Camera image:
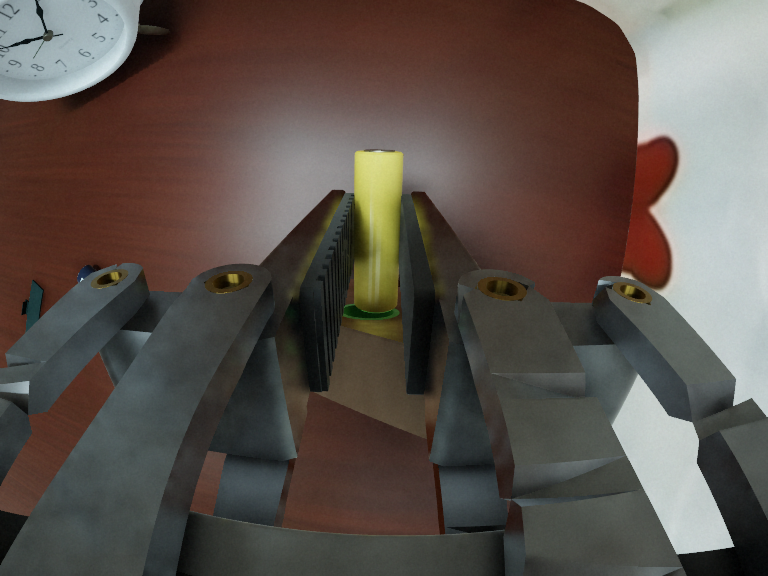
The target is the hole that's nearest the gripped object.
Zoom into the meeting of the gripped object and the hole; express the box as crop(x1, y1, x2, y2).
crop(280, 110, 510, 340)
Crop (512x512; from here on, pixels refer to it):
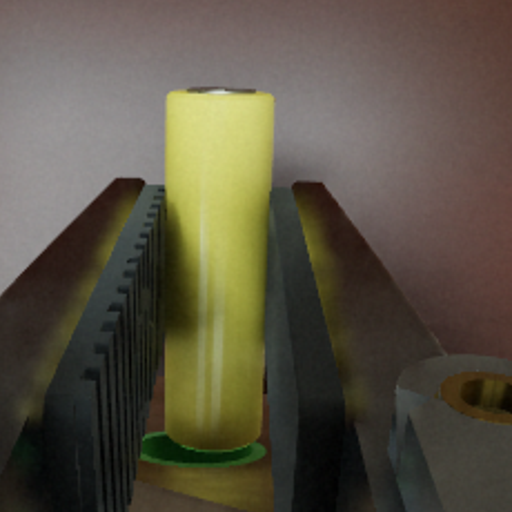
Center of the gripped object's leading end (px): [213, 440]
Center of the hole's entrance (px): [194, 447]
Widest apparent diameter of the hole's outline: 116 px
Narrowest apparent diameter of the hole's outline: 30 px
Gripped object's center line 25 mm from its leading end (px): [216, 275]
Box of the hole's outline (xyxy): [136, 433, 252, 463]
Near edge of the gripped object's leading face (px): [213, 461]
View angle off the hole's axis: 75 deg
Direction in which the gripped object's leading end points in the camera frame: [-0.03, 0.91, 0.40]
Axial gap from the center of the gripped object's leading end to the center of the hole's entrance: 2 mm
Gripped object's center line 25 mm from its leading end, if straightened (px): [220, 269]
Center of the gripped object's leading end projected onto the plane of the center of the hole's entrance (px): [212, 451]
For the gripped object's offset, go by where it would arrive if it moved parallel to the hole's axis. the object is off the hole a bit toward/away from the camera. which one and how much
toward, 2 mm
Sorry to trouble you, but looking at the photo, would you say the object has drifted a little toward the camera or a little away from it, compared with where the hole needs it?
toward
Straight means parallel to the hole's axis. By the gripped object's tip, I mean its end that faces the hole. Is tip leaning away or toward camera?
away
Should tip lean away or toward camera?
toward
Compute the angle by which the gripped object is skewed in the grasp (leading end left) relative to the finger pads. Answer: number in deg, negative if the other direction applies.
0
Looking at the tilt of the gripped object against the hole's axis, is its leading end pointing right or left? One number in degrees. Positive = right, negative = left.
+1
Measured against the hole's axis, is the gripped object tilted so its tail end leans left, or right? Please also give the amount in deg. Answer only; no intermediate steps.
1 deg left
